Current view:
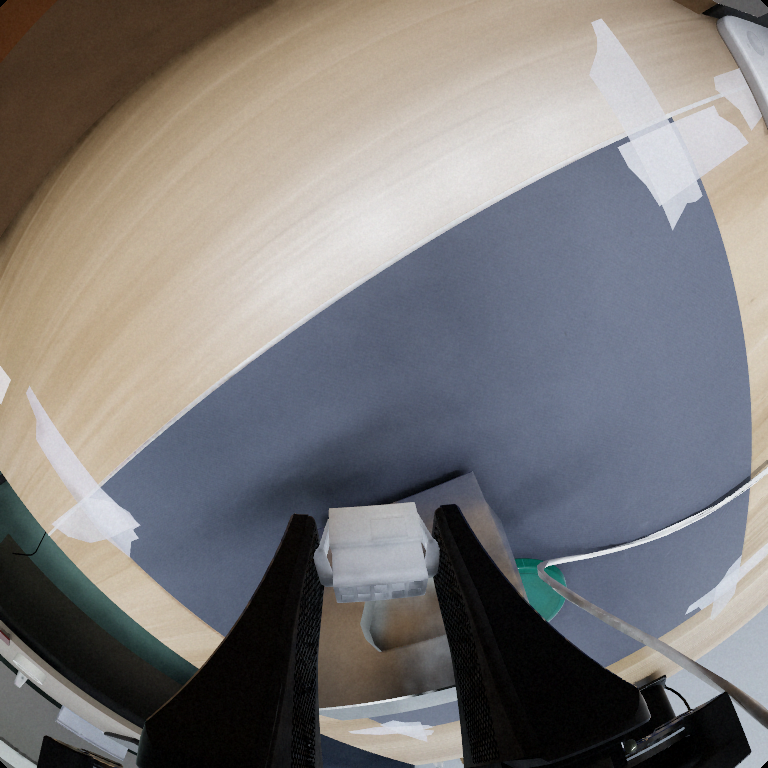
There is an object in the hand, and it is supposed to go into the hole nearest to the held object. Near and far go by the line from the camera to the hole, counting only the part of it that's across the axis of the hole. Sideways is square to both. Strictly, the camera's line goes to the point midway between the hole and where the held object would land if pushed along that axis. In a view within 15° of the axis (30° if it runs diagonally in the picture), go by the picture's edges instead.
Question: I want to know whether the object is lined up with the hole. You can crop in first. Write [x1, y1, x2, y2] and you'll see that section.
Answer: [280, 430, 530, 680]
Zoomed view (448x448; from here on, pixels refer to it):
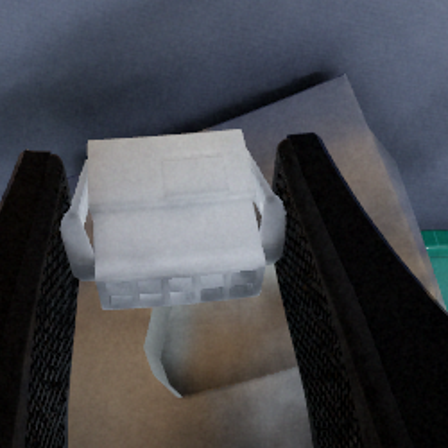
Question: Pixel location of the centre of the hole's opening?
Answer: (231, 315)
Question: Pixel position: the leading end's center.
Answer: (173, 239)
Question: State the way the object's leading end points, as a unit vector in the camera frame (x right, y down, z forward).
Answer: [0.00, 0.85, 0.52]
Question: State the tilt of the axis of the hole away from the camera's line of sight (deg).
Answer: 31 deg
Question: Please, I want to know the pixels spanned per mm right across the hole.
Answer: 5.1
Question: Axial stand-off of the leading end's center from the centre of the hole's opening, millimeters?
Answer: 34.4 mm
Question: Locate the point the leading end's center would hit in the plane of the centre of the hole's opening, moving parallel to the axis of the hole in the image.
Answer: (249, 318)
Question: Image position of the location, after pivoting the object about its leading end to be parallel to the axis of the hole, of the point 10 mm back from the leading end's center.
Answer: (144, 207)
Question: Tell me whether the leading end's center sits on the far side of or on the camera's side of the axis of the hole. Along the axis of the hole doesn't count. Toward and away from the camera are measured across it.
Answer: camera's side
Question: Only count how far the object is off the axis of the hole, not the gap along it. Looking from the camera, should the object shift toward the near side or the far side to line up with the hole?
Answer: Far side
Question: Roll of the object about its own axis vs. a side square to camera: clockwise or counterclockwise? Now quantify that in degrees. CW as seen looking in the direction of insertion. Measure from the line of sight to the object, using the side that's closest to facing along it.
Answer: counterclockwise, 4 deg
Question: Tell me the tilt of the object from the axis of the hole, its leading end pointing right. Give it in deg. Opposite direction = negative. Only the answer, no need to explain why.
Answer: -19
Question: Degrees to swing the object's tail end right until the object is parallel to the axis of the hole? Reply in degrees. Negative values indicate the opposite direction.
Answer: -19
